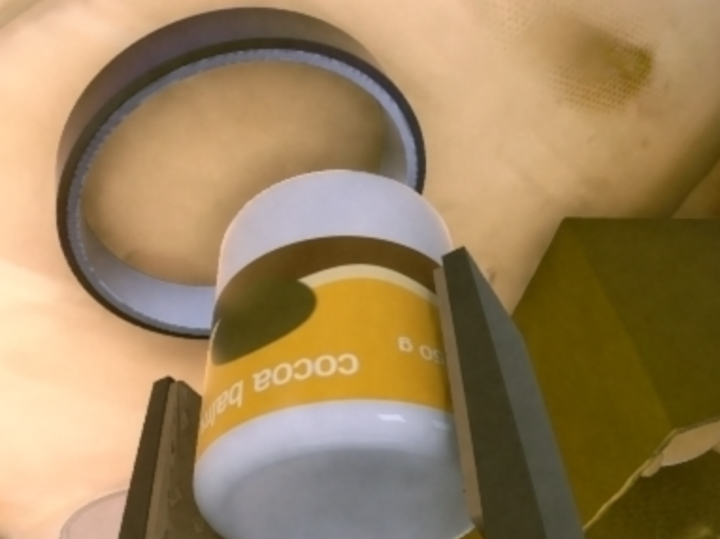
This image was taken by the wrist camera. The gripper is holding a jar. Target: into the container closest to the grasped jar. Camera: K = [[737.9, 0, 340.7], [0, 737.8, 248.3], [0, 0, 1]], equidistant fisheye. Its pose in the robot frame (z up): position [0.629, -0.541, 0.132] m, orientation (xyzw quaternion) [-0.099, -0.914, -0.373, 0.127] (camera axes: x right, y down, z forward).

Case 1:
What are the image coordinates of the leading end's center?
(336, 260)
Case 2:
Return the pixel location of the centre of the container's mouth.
(249, 212)
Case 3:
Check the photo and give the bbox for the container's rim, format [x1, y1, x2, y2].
[80, 60, 407, 328]
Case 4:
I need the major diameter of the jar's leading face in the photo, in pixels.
231 px
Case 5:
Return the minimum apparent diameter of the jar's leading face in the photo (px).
168 px
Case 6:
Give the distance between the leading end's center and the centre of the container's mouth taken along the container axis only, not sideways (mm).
7.7 mm
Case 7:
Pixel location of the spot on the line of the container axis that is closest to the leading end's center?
(257, 236)
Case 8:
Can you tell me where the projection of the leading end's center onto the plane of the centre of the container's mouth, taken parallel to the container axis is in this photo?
(326, 237)
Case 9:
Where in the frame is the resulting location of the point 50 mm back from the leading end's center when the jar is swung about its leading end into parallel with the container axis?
(423, 452)
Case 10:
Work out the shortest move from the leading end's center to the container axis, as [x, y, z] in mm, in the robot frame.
[15.4, -13.2, 0.0]
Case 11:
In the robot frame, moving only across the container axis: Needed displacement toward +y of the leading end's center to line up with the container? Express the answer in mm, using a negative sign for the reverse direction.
-13.2
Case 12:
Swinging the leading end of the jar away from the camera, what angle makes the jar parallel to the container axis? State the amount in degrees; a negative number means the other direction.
-4.4
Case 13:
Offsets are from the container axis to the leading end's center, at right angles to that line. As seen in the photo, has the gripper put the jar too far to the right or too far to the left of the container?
It has put it too far to the right.
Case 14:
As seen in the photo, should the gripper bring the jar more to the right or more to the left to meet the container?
It should bring it more to the left.
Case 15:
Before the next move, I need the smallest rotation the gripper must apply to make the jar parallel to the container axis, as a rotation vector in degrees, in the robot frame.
[-2, -15, 0]
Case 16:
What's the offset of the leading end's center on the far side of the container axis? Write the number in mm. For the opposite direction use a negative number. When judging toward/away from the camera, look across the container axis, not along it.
15.3
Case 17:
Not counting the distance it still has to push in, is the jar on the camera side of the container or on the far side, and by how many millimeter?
On the far side, 15.3 mm.
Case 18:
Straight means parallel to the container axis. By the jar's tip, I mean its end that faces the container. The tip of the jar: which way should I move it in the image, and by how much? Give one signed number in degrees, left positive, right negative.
14.8°
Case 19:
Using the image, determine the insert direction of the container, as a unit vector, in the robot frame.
[0.00, 0.00, -1.00]
